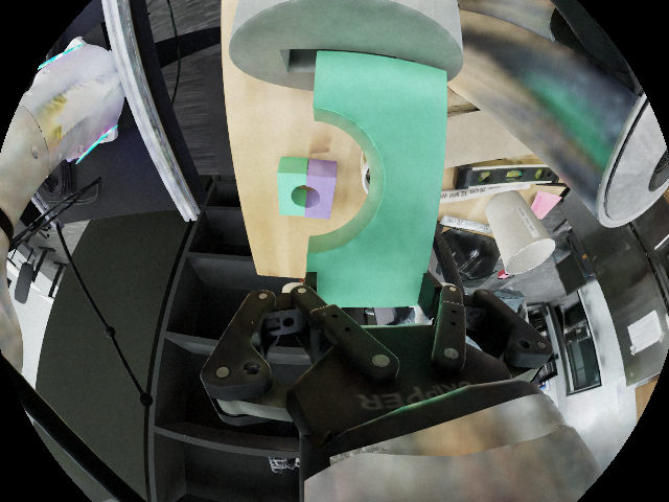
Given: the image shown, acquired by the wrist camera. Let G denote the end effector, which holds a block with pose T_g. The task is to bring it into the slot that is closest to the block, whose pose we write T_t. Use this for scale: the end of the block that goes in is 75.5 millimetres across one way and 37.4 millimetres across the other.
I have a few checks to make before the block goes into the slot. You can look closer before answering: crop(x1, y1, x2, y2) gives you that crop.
crop(160, 0, 550, 390)
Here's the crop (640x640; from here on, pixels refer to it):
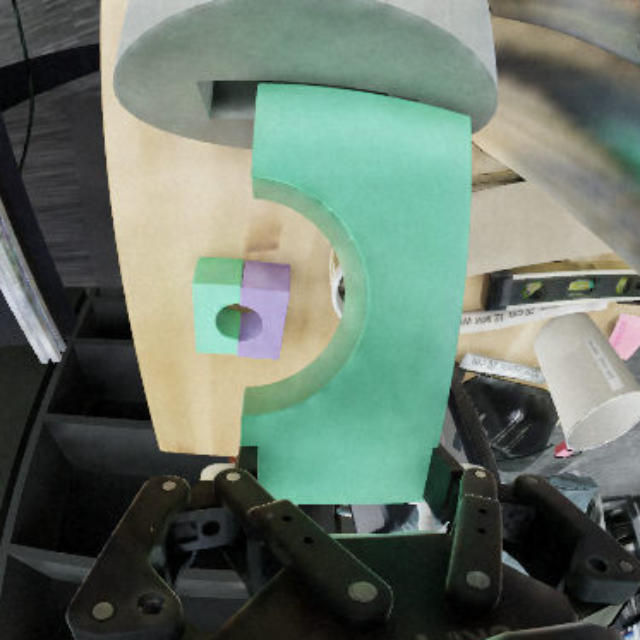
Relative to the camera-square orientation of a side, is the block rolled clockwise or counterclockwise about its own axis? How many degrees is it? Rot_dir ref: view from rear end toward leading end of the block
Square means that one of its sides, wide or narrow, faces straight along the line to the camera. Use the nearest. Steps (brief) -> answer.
Across its leading end, its midline runs from [257, 102] to [449, 130]
Square to the camera, that would run from [259, 110] to [456, 124]
So it's rolled about 12° clockwise
Answer: Clockwise, 12 degrees
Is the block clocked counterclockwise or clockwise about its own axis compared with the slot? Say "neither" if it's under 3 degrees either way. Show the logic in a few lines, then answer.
Across its leading end, its midline runs from [257, 102] to [449, 130]
Matched to the slot, that would run from [257, 102] to [450, 130]
So it's rolled about 0°
Answer: neither
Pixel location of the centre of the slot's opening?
[304, 104]
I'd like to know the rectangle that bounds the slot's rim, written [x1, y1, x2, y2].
[194, 81, 419, 132]
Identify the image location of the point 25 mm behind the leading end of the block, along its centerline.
[356, 170]
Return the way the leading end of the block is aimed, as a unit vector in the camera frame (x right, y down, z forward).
[0.05, -0.94, -0.33]
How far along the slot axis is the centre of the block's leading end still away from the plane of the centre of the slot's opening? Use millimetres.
1.5 mm
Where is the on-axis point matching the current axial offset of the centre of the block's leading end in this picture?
[304, 107]
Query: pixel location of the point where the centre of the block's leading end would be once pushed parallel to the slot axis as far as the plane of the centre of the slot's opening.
[358, 108]
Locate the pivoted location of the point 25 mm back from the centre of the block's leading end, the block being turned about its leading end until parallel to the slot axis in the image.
[356, 170]
